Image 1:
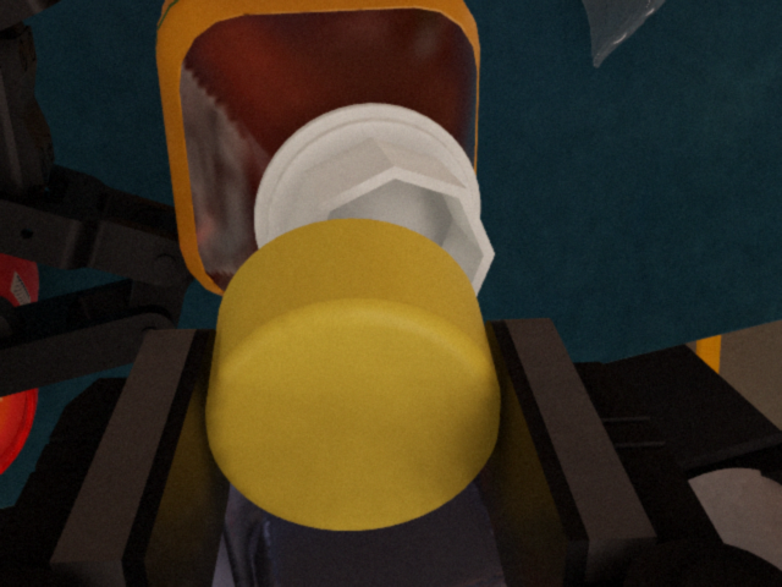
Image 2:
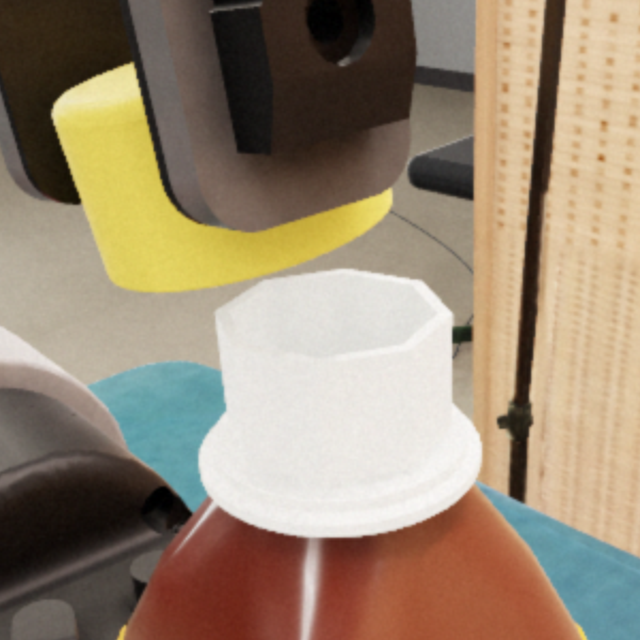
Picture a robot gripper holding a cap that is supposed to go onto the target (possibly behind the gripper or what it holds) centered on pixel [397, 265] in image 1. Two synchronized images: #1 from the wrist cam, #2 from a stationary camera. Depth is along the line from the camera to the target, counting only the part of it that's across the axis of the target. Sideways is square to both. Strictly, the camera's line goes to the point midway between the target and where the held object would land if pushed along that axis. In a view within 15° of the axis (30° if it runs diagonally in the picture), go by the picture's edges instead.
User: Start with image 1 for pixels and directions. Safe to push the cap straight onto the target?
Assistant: Not yet. Tilt the cap's back end 10.5 degrees right and 4.1 degrees towards the camera, pivoting on its leading end. Shift the cap 9 mm right and 2 mm towards the camera. Then slide it straight on.
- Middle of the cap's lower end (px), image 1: [350, 333]
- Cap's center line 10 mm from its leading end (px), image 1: [353, 387]
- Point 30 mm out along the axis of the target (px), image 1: [467, 386]
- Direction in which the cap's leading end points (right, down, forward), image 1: [-0.07, -0.54, 0.84]
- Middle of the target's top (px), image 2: [333, 311]
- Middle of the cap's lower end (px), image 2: [250, 233]
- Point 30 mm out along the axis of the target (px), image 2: [315, 4]
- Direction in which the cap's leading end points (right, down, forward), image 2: [0.22, 0.82, 0.53]
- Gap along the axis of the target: 8 mm
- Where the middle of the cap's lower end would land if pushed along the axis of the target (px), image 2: [257, 303]
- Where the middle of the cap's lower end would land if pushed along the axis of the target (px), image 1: [339, 305]
